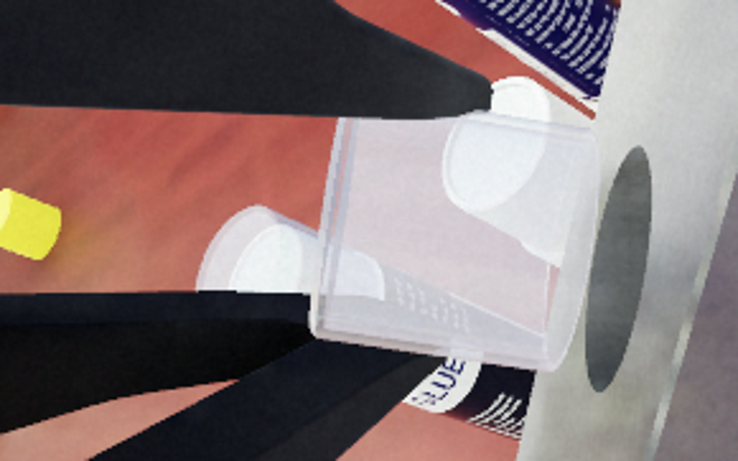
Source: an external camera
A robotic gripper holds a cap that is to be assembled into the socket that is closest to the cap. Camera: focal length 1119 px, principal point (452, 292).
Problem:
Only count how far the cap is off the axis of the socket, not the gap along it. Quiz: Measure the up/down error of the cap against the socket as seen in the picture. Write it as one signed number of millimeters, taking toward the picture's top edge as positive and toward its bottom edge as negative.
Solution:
+1 mm
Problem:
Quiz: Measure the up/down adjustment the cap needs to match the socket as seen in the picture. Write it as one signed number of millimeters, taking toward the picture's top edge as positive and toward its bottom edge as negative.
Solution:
-1 mm
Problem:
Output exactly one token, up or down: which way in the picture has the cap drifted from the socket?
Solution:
up
